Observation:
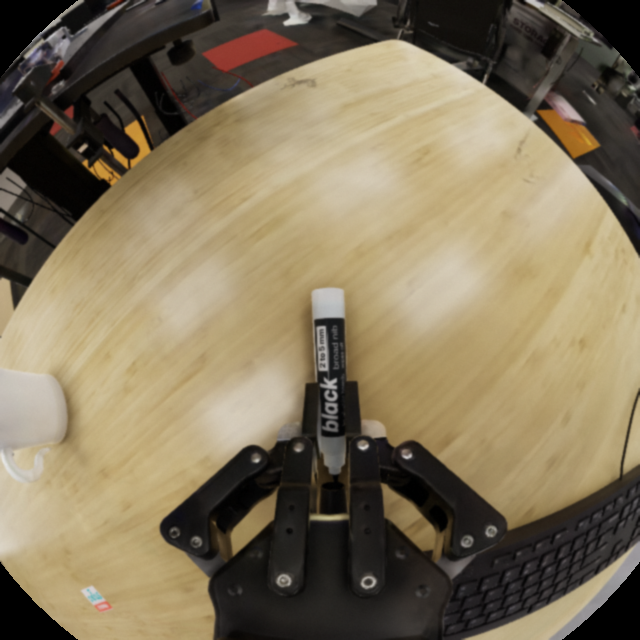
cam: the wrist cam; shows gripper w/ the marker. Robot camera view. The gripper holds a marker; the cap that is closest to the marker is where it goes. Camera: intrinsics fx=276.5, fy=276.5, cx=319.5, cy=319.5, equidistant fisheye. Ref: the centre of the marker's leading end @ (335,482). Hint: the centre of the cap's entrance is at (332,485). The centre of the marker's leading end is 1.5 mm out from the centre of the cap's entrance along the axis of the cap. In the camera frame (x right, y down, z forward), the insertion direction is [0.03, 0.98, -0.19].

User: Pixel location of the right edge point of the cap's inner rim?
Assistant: (344,485)
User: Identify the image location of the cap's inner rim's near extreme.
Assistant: (332,490)
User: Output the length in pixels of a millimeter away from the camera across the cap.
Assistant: 0.6
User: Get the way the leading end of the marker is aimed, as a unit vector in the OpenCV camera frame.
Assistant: [0.04, 0.99, -0.11]
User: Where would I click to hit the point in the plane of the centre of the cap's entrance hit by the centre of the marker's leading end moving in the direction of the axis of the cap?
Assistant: (335,484)
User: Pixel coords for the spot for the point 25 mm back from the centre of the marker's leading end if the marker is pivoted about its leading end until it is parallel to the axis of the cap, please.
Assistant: (334,443)
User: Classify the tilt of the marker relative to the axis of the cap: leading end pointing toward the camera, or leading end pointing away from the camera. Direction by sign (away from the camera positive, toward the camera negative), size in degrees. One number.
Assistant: 5
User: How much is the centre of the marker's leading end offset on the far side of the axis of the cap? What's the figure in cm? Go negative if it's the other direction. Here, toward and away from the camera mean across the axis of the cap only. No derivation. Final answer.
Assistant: 0.2
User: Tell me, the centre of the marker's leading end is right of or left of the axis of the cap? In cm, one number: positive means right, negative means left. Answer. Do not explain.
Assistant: 0.2
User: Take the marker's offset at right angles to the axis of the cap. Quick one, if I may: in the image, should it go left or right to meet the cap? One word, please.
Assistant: left
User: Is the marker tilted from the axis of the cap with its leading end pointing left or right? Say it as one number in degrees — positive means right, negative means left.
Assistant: 1
